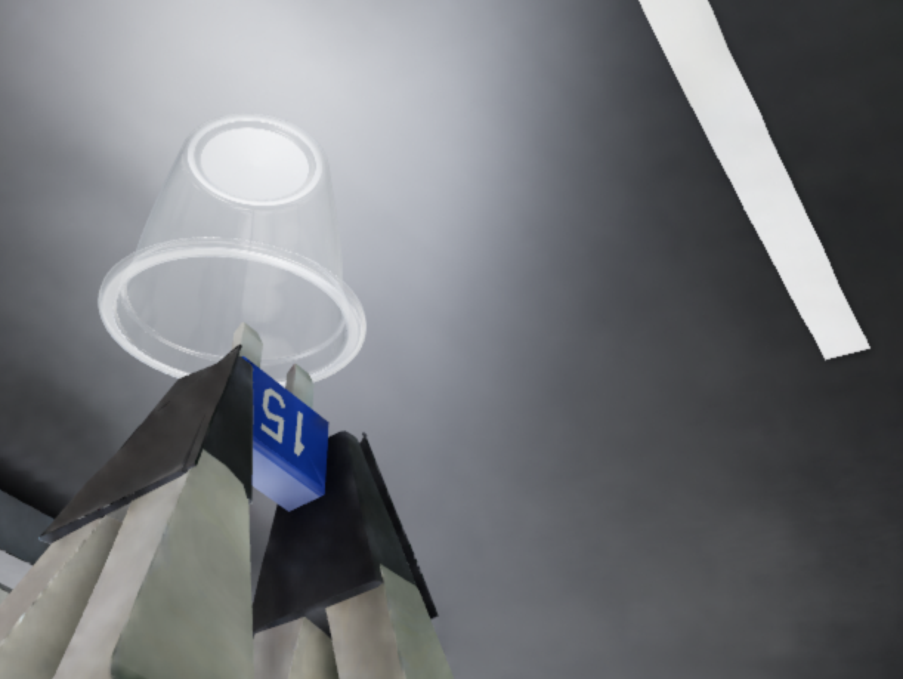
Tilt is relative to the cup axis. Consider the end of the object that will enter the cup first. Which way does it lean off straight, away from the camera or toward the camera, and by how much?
Away from the camera, 12°

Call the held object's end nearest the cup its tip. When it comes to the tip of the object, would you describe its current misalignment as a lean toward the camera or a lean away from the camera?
Away

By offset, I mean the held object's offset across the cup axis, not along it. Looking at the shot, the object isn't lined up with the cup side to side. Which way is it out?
Right

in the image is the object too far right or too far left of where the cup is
too far right
